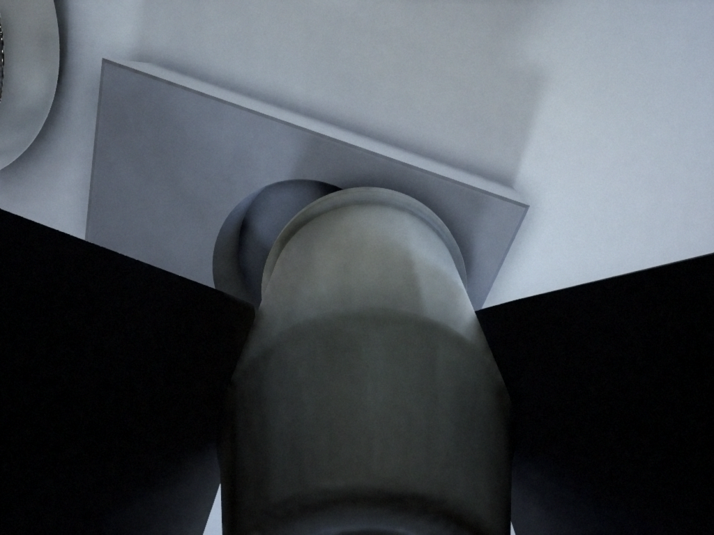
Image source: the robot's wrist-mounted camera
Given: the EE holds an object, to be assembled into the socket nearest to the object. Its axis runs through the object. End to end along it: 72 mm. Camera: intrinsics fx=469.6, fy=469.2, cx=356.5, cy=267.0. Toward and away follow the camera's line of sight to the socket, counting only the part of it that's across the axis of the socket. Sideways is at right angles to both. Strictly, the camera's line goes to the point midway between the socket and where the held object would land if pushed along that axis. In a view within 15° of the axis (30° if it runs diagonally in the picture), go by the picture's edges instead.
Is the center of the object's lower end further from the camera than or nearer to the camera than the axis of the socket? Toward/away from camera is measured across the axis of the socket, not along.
Nearer
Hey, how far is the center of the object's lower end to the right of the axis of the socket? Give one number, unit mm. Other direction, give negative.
+13
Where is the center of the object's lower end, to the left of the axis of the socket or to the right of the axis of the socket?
Right
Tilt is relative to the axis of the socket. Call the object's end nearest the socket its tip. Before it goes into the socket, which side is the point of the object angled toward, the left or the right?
It's angled toward the left.
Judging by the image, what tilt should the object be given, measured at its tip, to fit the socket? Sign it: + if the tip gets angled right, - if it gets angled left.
8°
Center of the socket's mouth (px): [304, 279]
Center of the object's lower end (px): [363, 286]
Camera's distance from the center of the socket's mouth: 11.5 cm
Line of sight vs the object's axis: 23°
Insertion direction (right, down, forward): [0.14, -0.34, 0.93]
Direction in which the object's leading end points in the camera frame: [0.00, -0.36, 0.93]
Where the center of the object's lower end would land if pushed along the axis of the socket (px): [365, 280]
